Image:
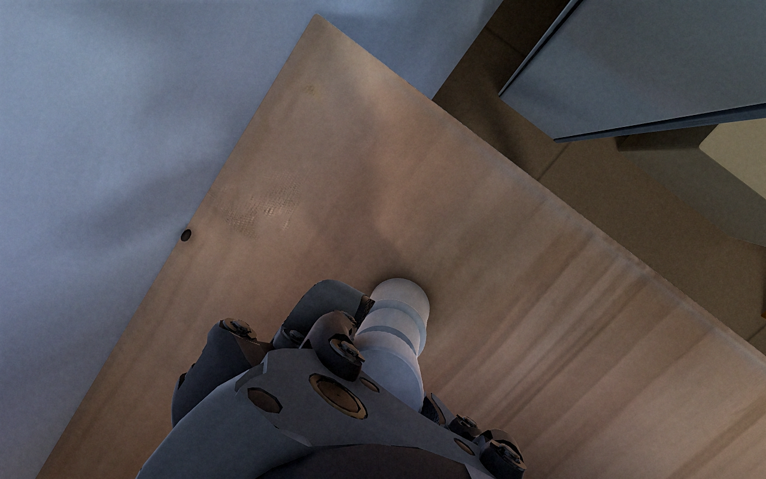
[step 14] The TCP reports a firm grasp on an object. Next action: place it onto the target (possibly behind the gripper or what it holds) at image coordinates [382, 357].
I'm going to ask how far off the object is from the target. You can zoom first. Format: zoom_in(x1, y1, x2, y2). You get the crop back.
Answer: zoom_in(280, 260, 430, 410)
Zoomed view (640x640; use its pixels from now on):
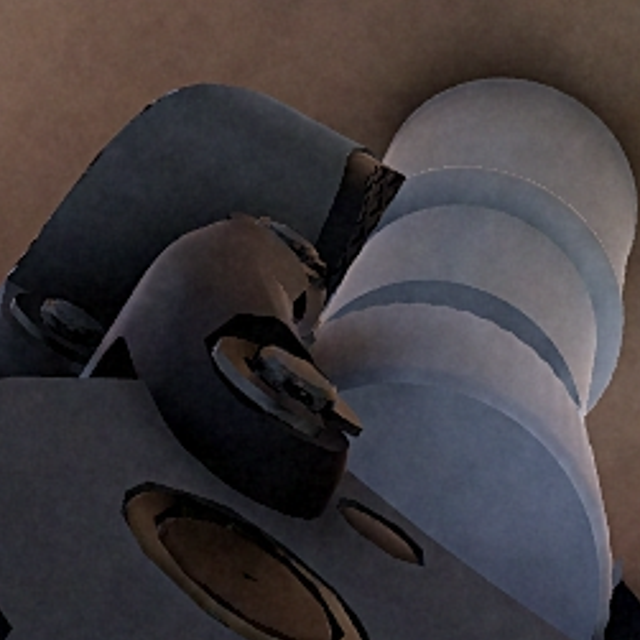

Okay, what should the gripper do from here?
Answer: Tilt the object's back end 4° left and 13° away from the camera, pivoting on its leading end. Move the object 2.2 mm away from the camera. Then guide it straight on.
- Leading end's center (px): (411, 486)
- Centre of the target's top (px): (436, 417)
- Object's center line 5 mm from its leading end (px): (408, 504)
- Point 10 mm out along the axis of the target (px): (420, 462)
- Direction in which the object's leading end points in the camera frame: [0.02, -0.01, 1.00]
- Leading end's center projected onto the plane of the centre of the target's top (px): (440, 399)
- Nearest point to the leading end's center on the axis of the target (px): (406, 505)
